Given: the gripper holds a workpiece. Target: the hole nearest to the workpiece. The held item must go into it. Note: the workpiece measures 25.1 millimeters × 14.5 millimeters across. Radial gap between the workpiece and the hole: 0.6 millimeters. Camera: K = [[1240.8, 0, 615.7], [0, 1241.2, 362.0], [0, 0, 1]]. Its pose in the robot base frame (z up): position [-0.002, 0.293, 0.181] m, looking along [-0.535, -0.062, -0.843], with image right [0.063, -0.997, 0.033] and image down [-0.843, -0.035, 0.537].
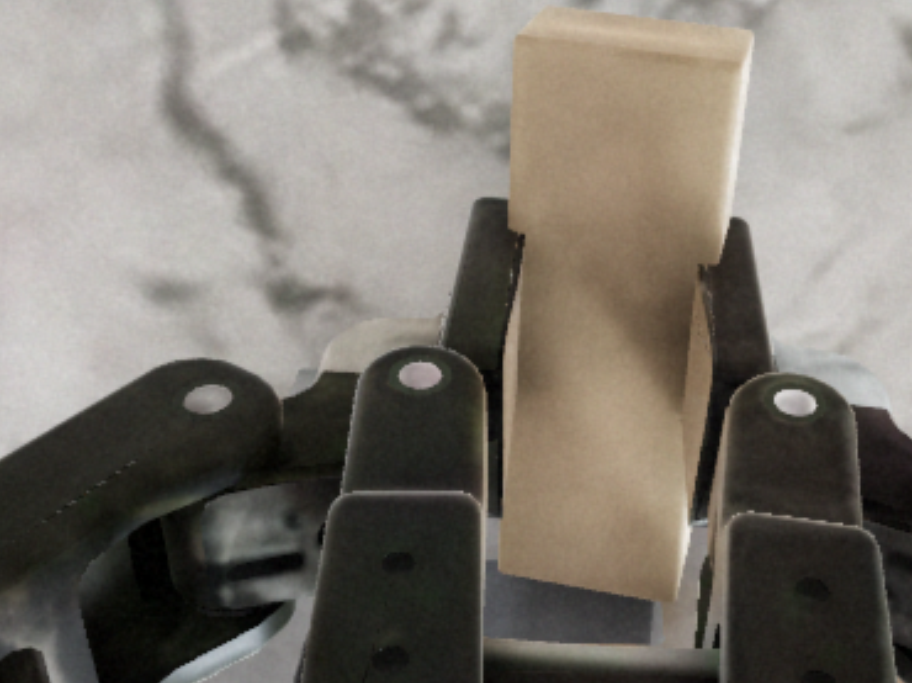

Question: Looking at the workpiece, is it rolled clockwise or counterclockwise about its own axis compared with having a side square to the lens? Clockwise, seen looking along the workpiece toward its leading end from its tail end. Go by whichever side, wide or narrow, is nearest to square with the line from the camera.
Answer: clockwise
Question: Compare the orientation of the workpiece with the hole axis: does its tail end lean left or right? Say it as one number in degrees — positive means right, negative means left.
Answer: 0
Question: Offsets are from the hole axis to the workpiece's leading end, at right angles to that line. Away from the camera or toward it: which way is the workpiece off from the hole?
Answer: away
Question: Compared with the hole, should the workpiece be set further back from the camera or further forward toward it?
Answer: Further forward
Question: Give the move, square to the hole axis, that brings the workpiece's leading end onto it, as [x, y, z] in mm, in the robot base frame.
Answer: [0.0, 4.3, 8.4]
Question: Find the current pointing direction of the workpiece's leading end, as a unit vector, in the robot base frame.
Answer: [-1.00, 0.01, 0.03]
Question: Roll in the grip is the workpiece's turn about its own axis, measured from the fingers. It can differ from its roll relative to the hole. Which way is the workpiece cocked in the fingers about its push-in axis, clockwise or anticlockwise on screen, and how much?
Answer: clockwise, 10°
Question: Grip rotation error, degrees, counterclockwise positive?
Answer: -10°
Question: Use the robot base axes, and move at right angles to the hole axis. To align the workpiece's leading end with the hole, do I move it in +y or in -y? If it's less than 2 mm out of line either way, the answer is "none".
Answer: +y
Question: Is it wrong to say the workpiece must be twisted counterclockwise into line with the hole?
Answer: No
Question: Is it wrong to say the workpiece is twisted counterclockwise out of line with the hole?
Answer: Yes
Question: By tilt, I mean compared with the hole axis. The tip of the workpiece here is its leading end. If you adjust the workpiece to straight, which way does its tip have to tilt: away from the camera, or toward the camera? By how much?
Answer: Away from the camera, 2 degrees
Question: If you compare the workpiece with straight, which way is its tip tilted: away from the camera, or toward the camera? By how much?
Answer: Toward the camera, 2 degrees
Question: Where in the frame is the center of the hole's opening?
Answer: x=565, y=601
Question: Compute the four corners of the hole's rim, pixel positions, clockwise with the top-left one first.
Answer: x=472, y=559, x=658, y=565, x=664, y=645, x=463, y=640
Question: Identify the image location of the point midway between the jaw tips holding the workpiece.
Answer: x=607, y=278
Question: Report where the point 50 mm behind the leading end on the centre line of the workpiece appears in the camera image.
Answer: x=621, y=238
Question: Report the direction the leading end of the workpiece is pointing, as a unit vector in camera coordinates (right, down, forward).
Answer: [-0.07, 0.86, 0.51]
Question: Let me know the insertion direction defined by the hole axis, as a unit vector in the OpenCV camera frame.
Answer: [-0.06, 0.84, 0.53]
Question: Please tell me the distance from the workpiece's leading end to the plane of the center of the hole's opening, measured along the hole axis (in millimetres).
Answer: 0 mm
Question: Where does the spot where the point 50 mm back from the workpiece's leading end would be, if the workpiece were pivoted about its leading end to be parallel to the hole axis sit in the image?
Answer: x=617, y=243
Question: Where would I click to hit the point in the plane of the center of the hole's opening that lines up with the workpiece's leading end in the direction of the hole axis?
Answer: x=595, y=560
